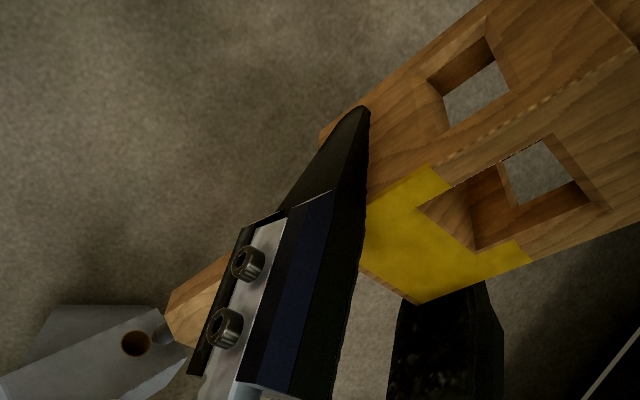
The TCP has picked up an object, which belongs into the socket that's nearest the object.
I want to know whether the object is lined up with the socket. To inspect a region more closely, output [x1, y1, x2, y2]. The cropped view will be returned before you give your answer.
[100, 280, 200, 380]
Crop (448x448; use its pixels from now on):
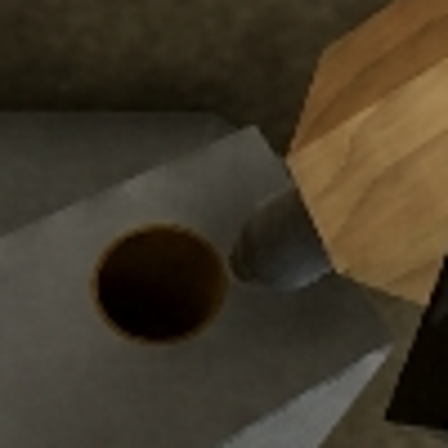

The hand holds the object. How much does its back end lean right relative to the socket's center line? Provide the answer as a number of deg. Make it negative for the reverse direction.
+13.8

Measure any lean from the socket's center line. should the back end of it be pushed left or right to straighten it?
left

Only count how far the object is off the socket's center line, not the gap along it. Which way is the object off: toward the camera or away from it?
Away from the camera, 4 mm.

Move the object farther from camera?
No

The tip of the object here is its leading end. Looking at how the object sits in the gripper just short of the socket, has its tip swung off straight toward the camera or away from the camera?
Its tip has swung 6.9° away from the camera.

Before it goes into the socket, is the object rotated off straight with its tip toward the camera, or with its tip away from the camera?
It's rotated with its tip away from the camera.
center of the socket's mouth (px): (160, 283)
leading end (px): (251, 261)
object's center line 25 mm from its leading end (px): (395, 178)
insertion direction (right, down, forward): [-0.52, 0.67, 0.53]
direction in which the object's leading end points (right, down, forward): [-0.69, 0.46, 0.56]
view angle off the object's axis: 28.1 deg
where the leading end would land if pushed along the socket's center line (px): (243, 274)
